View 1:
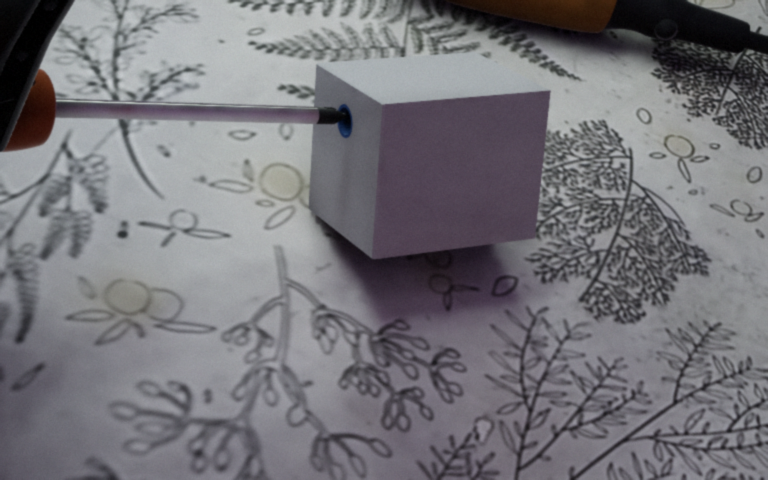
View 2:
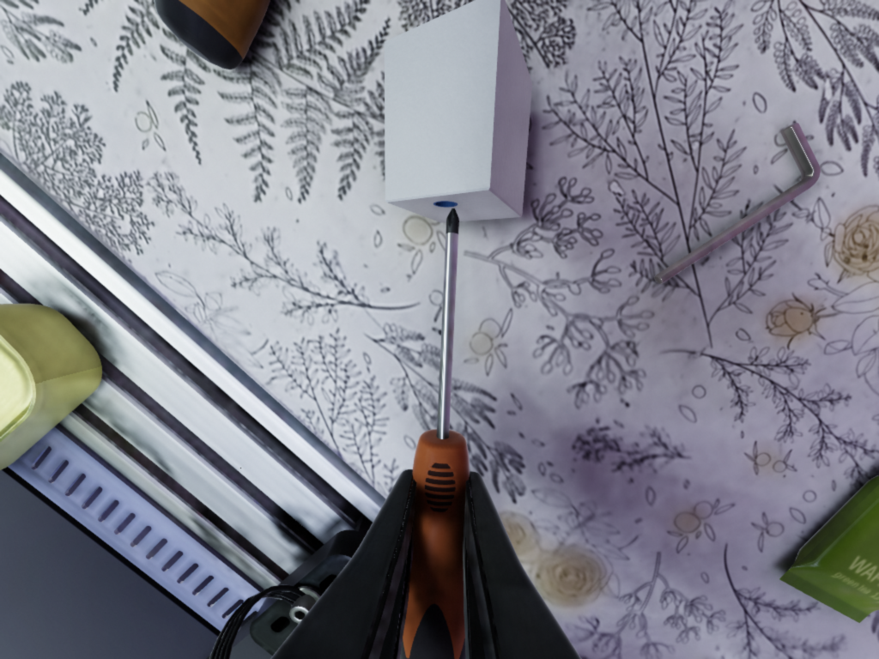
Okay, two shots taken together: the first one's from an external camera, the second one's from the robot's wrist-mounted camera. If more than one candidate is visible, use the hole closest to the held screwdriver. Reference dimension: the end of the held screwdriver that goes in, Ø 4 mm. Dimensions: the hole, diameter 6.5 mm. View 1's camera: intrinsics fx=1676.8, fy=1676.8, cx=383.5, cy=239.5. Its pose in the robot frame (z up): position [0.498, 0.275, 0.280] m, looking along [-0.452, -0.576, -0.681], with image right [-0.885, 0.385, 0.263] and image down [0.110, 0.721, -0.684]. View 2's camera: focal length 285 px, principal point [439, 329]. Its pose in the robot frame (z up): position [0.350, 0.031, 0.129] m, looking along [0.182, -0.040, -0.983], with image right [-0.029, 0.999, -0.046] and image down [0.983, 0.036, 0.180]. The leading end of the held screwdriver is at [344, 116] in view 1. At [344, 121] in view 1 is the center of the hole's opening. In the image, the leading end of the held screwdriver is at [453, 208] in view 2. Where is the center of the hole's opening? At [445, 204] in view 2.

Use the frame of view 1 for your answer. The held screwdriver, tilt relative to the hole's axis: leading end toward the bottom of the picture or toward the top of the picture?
down

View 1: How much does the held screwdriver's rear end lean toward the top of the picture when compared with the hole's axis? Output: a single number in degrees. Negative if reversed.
6

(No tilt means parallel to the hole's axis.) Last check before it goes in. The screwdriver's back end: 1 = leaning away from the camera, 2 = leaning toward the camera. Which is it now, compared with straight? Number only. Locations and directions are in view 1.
2

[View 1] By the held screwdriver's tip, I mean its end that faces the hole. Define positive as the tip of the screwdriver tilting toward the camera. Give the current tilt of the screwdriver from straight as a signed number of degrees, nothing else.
-5

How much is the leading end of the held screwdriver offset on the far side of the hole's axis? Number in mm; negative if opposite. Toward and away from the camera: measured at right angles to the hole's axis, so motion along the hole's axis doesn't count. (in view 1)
-4.8

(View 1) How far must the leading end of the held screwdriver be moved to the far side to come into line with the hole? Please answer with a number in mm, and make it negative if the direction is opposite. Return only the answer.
4.8
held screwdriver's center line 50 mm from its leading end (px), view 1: [141, 110]
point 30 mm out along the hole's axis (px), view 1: [224, 131]
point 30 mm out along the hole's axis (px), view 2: [442, 298]
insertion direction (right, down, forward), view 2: [0.03, -0.98, -0.18]
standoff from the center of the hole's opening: 2.3 mm
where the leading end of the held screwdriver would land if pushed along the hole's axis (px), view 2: [453, 200]
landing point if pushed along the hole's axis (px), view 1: [353, 115]

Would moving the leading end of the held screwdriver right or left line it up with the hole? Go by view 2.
left
